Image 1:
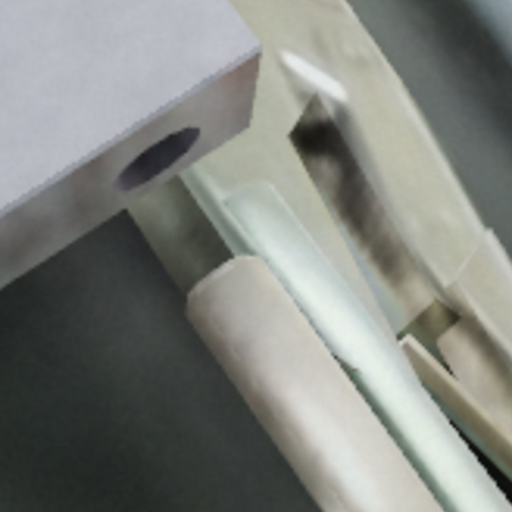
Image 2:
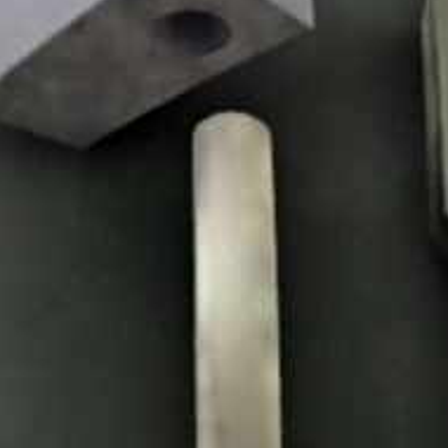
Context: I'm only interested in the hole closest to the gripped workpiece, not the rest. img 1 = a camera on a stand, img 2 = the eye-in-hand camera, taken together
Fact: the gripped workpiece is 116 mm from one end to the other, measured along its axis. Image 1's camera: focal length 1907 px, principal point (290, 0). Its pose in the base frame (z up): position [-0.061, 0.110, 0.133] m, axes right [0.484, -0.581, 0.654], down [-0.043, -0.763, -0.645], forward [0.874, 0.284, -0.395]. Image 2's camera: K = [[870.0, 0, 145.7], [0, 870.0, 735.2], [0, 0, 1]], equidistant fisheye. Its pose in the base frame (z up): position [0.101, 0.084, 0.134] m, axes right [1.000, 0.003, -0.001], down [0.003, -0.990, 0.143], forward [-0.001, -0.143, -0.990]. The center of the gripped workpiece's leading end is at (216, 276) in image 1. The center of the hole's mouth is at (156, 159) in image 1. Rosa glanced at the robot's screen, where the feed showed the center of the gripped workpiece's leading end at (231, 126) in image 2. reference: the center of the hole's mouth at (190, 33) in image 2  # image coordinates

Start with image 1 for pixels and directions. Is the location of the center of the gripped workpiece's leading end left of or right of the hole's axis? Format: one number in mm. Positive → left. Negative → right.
2.0

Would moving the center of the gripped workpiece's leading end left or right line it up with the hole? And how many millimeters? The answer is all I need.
2.0 mm right

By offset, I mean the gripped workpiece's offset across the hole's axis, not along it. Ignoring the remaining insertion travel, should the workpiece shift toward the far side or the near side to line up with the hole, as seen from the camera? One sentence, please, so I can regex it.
It should shift toward the near side.

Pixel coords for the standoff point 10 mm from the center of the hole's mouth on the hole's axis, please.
(210, 235)

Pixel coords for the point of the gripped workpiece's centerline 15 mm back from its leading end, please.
(298, 392)

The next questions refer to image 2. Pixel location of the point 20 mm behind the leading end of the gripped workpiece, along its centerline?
(235, 254)

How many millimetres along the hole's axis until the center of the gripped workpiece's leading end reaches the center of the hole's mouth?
12.4 mm

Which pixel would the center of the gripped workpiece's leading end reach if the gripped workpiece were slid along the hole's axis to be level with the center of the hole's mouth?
(228, 57)

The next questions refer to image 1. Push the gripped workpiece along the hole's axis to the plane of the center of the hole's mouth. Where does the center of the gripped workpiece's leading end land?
(152, 185)

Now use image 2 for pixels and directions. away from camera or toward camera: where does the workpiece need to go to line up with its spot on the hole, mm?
toward camera, 5.9 mm

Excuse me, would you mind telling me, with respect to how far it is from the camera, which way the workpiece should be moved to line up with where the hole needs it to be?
Nearer the camera
